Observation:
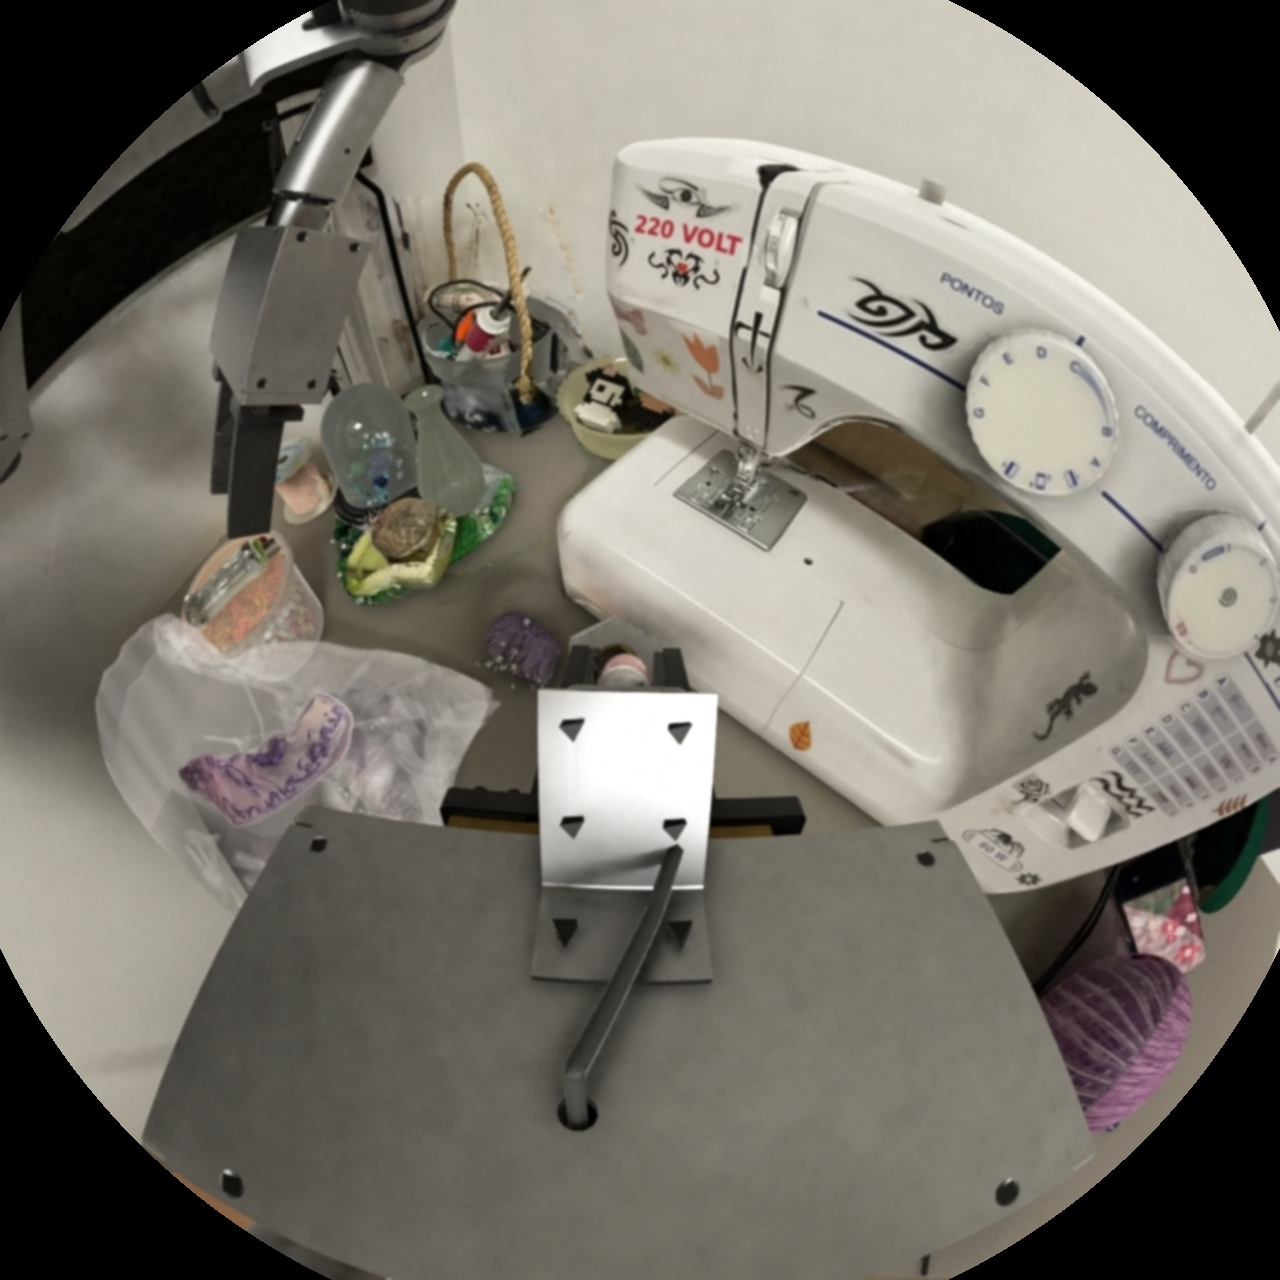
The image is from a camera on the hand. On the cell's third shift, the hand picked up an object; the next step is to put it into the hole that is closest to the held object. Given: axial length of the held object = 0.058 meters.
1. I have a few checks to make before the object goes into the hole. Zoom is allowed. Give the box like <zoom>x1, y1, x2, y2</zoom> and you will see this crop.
<zoom>570, 630, 670, 730</zoom>
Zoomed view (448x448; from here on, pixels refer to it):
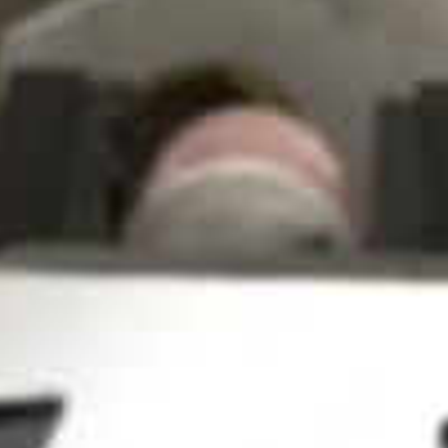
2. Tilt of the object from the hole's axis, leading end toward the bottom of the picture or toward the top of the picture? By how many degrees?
0°
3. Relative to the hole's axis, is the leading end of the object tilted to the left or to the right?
right
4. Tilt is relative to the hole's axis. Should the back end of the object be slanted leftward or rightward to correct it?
It should be slanted rightward.
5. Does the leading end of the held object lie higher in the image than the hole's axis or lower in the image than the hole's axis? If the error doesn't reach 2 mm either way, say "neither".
neither
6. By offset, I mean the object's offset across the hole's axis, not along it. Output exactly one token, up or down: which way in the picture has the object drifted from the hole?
down
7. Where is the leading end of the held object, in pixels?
(243, 211)
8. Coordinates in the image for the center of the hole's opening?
(206, 172)
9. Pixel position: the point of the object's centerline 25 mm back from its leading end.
(243, 242)
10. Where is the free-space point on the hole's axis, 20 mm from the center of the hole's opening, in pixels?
(230, 188)
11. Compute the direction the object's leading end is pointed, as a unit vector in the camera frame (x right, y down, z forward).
[-0.03, -0.04, 1.00]
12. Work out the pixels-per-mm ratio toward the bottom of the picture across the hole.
8.7
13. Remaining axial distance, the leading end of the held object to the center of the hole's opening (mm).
Can't tell exactly when looking along the axis: about 18 to 44 mm. A side view would settle it.
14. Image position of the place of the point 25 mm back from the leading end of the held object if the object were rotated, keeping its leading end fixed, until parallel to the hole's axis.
(283, 240)
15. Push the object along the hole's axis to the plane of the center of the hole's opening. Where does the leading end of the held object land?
(207, 185)
